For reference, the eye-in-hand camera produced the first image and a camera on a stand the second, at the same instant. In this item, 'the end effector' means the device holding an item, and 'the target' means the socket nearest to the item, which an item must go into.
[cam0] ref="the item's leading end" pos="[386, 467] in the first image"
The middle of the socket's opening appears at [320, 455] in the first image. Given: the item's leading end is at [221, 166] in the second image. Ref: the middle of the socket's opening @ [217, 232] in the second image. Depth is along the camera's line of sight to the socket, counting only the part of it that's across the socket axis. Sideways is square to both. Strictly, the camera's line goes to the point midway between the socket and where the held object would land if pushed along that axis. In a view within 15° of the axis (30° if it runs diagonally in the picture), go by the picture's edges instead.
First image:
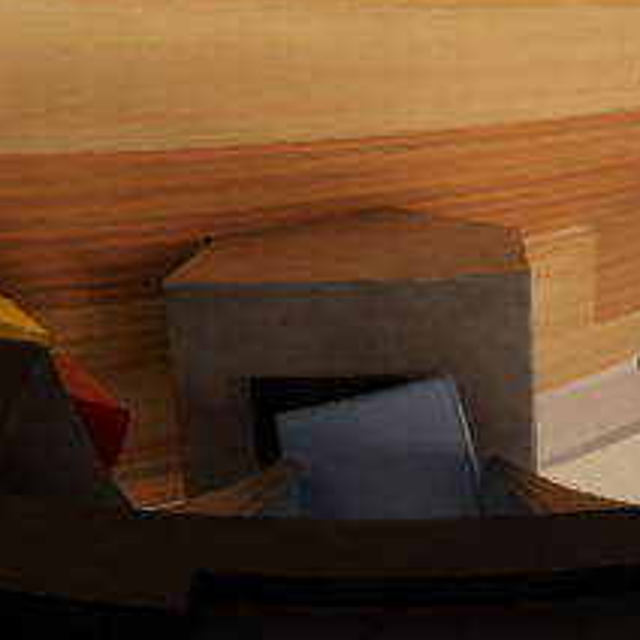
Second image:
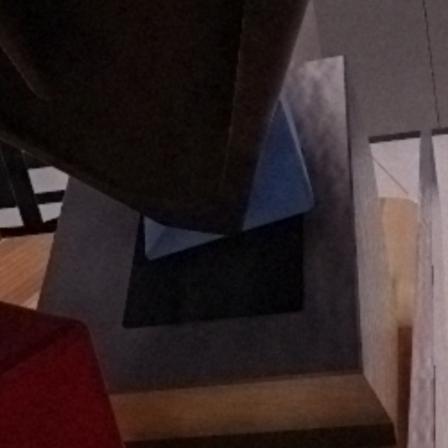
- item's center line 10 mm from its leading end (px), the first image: [384, 493]
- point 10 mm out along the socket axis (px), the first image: [311, 479]
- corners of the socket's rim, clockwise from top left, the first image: [225, 375], [406, 374], [415, 527], [240, 526]
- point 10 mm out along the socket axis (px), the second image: [194, 203]
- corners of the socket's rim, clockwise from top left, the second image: [147, 168], [303, 146], [303, 311], [121, 329]
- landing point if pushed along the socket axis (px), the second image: [227, 175]
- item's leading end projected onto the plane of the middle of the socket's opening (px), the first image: [387, 459]
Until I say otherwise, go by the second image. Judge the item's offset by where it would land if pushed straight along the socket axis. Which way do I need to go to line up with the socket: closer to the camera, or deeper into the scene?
Closer to the camera.
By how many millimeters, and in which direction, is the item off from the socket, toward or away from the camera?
9 mm away from the camera
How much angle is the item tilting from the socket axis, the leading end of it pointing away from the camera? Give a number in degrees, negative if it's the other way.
-2.2
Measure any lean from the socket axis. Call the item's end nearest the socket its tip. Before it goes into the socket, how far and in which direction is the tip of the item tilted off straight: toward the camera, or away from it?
2.2° toward the camera
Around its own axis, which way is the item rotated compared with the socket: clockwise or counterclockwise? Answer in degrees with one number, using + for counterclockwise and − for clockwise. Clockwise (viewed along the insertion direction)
12.3
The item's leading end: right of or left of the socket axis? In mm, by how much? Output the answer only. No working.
7 mm right
